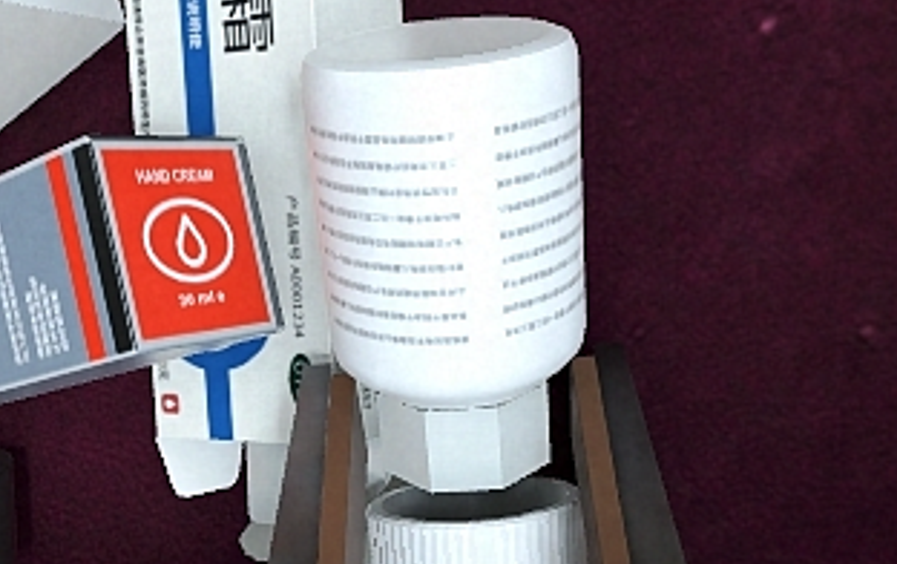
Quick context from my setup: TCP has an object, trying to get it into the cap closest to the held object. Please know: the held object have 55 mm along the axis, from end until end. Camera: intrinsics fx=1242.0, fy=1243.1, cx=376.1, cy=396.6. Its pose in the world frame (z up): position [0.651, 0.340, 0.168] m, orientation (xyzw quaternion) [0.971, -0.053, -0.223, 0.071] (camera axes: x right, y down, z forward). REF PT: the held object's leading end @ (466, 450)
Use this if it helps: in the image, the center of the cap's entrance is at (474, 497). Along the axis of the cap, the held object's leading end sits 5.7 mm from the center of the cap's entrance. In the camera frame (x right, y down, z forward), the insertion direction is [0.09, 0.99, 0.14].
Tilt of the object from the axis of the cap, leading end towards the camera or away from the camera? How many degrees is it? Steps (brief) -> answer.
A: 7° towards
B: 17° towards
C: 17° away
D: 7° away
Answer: If it were straight, the object would be seen about 79° from end-on
It's seen about 62° from end-on
Its back end leans 79 - 62 = 17° towards the camera, so its leading end points away from the camera
=> C

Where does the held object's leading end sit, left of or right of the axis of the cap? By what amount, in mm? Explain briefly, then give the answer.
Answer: Leading end at (466, 450), cap at (474, 497)
Gap along the axis ≈ 5.7 mm
Pushed straight in, it lands at (469, 491)
Its miss has a component of 4.0 px left
Scale that way ≈ 7.35 px/mm
Offset = 4.0 / 7.35 = 0.5 mm
=> left, 0.5 mm

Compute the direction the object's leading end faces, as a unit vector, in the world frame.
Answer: [-0.16, -0.95, -0.27]

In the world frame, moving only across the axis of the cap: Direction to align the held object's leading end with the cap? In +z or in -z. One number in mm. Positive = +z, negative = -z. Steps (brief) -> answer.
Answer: Move right ≈ 0.5 mm, along [0.93, -0.05, -0.37]
Move away from the camera ≈ -4.2 mm, along [-0.37, 0.02, -0.93]
z: 0.5 × -0.37 + -4.2 × -0.93 = 3.7 mm
=> 3.7

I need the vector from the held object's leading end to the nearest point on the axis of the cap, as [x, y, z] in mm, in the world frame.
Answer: [2.1, -0.1, 3.7]

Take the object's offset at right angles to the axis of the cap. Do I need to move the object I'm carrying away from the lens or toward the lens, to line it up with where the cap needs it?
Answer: I need to move it toward the lens.

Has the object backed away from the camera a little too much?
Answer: Yes
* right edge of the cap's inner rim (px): (569, 490)
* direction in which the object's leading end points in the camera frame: [0.10, 0.90, 0.42]
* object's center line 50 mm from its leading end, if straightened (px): (438, 78)
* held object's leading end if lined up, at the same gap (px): (471, 456)
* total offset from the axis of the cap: 4.3 mm
